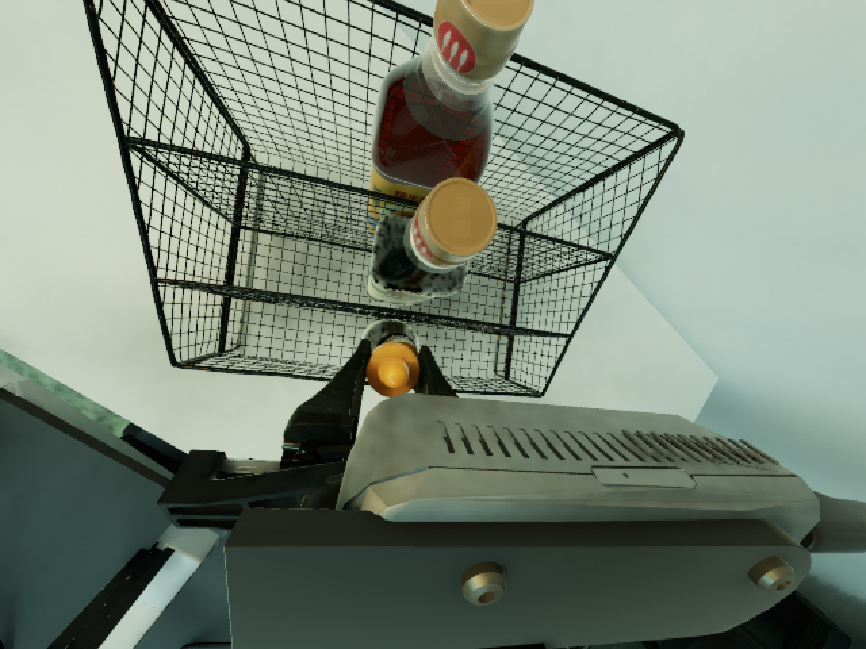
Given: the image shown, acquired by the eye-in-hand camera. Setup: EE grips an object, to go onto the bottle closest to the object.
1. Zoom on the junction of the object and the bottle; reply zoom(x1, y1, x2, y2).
zoom(320, 300, 460, 440)
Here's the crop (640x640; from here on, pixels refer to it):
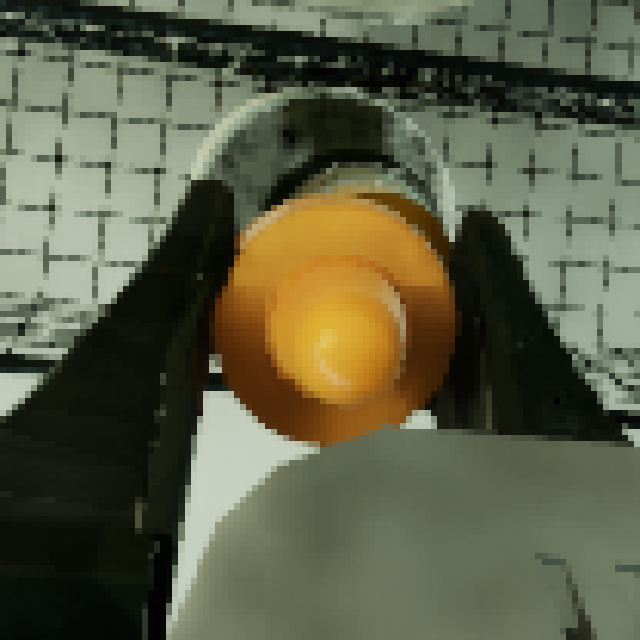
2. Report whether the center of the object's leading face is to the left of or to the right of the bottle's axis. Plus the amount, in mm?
9.9 mm left
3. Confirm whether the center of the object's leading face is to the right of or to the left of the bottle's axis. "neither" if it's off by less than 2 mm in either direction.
Left
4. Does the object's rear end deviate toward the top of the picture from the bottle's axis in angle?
Yes
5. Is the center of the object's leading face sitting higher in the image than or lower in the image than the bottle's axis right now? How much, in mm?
1.4 mm lower
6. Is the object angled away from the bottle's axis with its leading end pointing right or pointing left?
Right
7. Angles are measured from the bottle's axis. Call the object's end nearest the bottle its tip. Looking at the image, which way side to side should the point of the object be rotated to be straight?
Left
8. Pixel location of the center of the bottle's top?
(375, 271)
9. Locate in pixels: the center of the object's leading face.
(330, 310)
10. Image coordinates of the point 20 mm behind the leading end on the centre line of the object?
(339, 327)
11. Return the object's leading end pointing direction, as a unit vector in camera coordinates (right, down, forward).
[-0.20, 0.05, 0.98]
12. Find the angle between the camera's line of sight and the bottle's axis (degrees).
12
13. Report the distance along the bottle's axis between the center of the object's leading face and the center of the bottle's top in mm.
Hard to tell from nearly end-on: probably 11 to 32 mm. A look from the side would settle it.
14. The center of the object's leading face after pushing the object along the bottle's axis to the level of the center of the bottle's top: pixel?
(312, 282)
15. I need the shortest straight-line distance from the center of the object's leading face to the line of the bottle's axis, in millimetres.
10.0
